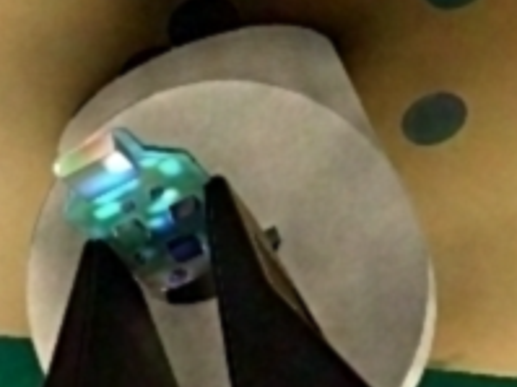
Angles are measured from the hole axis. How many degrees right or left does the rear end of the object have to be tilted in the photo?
14.1° right.

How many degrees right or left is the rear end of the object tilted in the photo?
14.1° left.

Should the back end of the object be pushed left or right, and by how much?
Right, 14.1°

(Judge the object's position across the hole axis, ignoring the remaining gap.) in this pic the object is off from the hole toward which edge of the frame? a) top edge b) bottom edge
b

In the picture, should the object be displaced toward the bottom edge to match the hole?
No

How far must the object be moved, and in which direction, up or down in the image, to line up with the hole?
2 mm up

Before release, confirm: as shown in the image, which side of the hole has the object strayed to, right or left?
Right

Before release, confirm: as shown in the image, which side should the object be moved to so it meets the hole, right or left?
Left

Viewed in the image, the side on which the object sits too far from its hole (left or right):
Right

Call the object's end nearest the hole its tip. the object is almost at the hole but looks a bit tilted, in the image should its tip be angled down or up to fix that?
its tip should be angled up.
